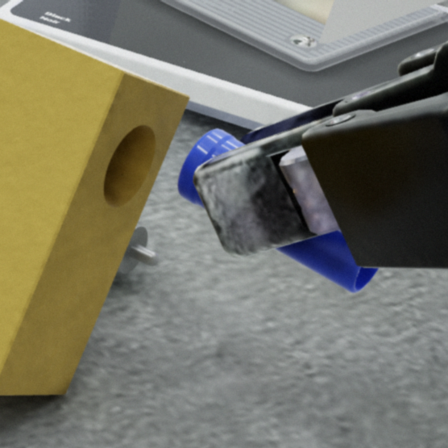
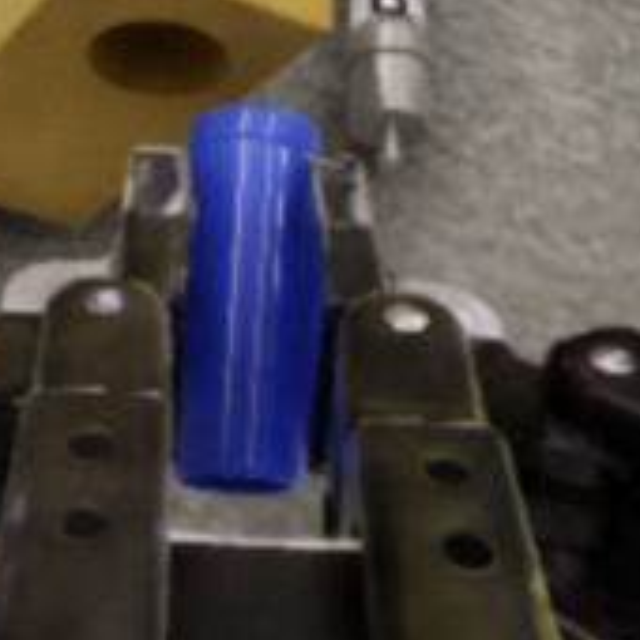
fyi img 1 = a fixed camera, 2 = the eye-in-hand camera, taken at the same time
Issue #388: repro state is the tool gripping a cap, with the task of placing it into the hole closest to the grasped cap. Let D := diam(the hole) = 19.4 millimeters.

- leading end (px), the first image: x=198, y=161
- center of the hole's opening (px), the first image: x=129, y=166
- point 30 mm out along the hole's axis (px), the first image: x=245, y=219
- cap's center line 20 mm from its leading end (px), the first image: x=273, y=204
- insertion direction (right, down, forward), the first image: [-0.79, -0.40, 0.47]
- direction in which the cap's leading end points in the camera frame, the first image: [-0.77, -0.49, 0.40]
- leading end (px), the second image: x=253, y=128
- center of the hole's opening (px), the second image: x=158, y=60
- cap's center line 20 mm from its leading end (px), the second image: x=246, y=277
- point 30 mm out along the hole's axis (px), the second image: x=141, y=268
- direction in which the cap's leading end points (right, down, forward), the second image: [0.06, -0.92, 0.38]
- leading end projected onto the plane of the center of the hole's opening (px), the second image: x=256, y=65
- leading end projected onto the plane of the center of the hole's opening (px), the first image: x=162, y=145
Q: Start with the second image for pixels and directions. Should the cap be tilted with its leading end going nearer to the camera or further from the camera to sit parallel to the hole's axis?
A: further
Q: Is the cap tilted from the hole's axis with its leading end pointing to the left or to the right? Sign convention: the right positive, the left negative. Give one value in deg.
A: -0.1
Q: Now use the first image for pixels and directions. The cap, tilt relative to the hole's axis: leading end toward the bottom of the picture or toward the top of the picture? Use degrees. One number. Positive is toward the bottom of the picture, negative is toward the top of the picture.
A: -5.5
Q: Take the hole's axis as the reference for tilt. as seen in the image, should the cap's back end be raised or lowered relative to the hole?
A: it should be raised.
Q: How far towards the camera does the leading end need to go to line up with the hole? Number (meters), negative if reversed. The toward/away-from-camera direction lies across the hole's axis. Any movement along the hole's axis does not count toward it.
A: 0.0108
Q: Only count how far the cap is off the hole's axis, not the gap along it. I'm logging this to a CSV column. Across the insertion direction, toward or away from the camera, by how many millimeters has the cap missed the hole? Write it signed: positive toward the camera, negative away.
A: -10.8
